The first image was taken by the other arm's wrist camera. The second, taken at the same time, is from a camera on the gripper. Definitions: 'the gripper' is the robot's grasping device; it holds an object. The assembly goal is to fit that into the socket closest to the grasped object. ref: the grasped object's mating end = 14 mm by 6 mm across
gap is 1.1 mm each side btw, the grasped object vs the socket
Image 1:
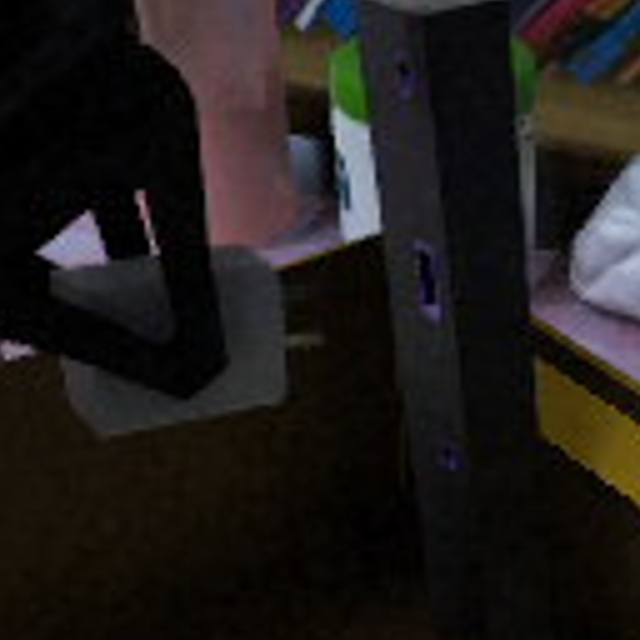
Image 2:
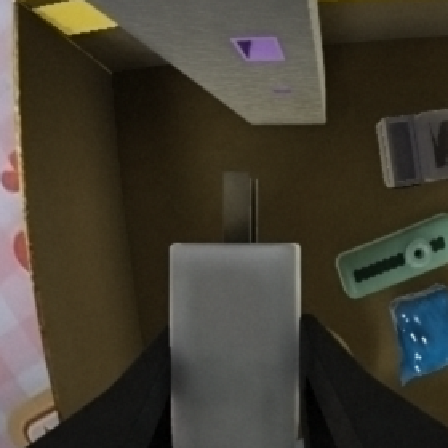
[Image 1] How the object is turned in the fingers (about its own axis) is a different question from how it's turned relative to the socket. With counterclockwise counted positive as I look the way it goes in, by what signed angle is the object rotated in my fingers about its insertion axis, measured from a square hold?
9°

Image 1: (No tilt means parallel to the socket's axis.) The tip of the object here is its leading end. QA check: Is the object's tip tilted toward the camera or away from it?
The tip is tilted 5° away from the camera.

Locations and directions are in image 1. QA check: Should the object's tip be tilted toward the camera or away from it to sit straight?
The tip should be tilted 5° toward the camera.

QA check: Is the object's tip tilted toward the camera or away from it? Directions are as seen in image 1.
The tip is tilted 5° away from the camera.

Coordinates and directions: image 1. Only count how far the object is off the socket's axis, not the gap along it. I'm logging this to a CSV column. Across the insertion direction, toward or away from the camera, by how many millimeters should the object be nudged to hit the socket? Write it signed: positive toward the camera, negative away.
5

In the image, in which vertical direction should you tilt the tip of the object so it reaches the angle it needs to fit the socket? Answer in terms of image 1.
Up
